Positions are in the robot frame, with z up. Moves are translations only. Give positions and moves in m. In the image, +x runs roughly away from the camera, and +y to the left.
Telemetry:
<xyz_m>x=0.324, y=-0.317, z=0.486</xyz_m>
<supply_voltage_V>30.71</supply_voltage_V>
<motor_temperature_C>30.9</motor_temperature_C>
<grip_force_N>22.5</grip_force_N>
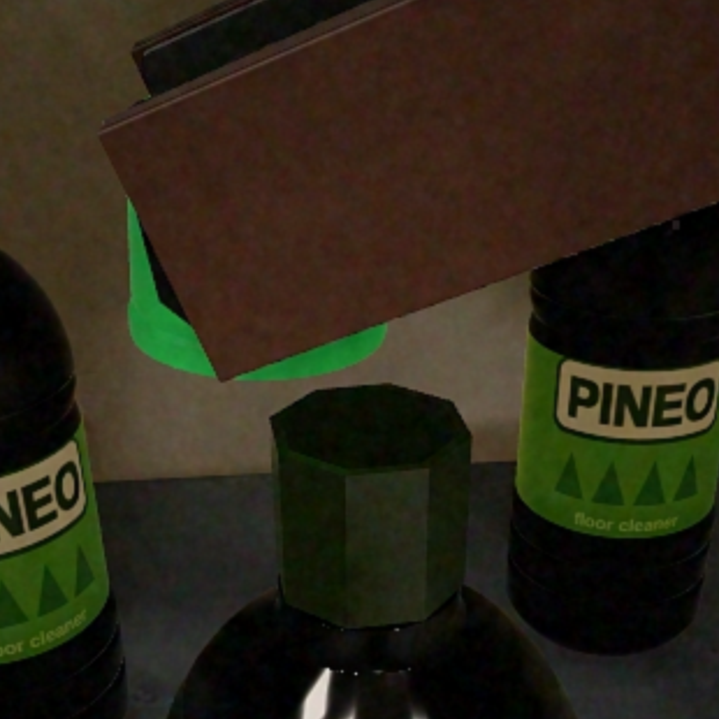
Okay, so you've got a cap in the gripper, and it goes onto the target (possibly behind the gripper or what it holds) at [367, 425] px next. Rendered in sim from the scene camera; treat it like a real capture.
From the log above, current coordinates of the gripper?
x=0.324, y=-0.317, z=0.486
